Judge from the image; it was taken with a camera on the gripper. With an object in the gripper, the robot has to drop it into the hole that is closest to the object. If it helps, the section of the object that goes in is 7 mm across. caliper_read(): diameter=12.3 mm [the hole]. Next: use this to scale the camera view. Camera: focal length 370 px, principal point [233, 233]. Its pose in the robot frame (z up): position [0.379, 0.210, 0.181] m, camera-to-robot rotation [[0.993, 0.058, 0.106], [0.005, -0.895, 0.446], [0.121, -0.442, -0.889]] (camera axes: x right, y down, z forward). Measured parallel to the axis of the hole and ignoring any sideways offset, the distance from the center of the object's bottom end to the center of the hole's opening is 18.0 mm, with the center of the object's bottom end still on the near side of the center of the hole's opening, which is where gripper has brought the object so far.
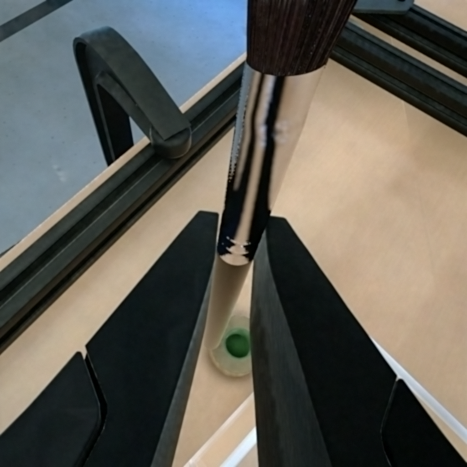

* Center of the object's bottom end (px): [210, 341]
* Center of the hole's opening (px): [239, 343]
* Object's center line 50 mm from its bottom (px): [221, 302]
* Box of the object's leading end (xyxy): [202, 333, 219, 350]
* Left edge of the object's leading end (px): [202, 341]
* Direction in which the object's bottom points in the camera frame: [-0.11, 0.47, 0.88]
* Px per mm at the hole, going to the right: 2.2
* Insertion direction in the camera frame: [-0.12, 0.44, 0.89]
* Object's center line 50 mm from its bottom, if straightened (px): [223, 308]
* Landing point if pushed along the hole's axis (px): [208, 349]

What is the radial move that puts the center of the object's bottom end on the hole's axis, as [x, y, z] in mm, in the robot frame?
[13.6, 2.9, 0.0]

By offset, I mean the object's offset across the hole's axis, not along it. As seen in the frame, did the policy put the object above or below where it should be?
Below

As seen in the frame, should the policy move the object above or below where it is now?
Above

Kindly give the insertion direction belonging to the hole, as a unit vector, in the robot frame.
[0.00, 0.00, -1.00]

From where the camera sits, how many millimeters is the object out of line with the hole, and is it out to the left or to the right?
13.6 mm, to the left

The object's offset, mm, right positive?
-13.6 mm

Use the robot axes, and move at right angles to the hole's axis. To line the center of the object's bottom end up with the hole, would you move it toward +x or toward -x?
+x

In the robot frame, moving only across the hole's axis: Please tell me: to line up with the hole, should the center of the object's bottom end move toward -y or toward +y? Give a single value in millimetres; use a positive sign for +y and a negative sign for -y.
+2.9

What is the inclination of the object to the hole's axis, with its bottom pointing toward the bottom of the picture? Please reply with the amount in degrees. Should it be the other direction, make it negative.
+2
